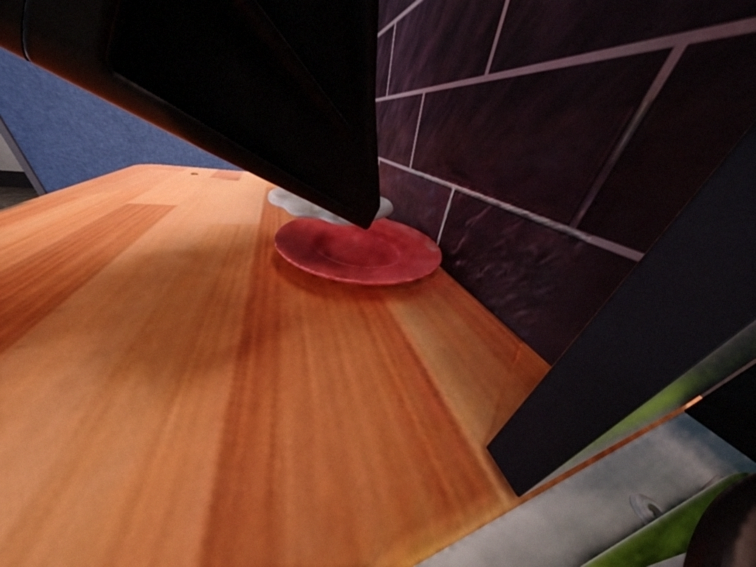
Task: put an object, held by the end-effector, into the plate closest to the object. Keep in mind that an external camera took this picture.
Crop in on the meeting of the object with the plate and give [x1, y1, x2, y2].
[70, 40, 530, 500]
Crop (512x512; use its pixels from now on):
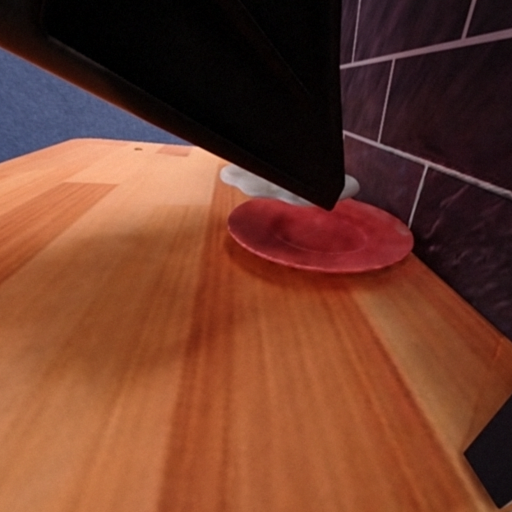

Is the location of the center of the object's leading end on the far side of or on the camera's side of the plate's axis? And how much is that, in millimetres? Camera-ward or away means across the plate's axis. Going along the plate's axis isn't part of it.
camera's side, 8 mm

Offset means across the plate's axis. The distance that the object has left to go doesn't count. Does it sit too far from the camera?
No.
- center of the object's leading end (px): (292, 186)
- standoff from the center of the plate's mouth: 19 mm
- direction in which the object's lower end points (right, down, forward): [-0.12, 0.83, 0.54]
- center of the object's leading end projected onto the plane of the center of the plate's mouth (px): (291, 225)
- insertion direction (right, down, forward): [-0.13, 0.84, 0.53]
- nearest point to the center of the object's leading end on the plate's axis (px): (328, 185)

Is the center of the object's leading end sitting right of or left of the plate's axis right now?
left
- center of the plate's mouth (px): (324, 222)
